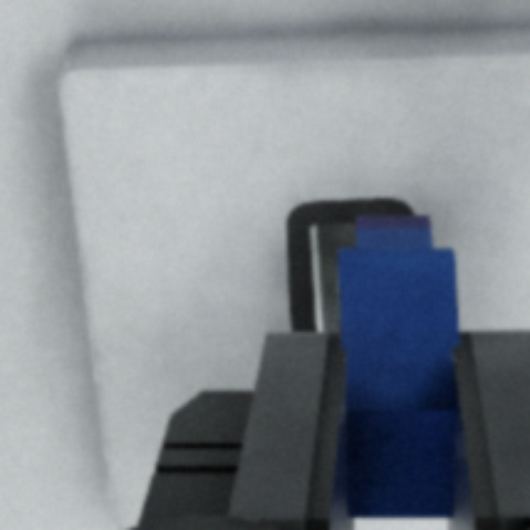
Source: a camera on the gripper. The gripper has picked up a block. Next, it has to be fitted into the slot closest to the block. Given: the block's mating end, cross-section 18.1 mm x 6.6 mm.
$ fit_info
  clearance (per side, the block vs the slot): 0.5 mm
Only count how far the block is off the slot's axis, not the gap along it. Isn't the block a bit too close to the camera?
Yes

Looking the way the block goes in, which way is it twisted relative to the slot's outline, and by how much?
Clockwise, 2°

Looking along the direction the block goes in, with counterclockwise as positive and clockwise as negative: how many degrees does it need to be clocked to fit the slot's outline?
2°

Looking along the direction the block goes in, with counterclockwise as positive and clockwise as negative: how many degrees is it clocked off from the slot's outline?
-2°

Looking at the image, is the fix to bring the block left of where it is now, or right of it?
The fix is to bring it left.

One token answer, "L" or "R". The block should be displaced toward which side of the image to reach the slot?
L

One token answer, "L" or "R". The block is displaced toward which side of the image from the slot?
R
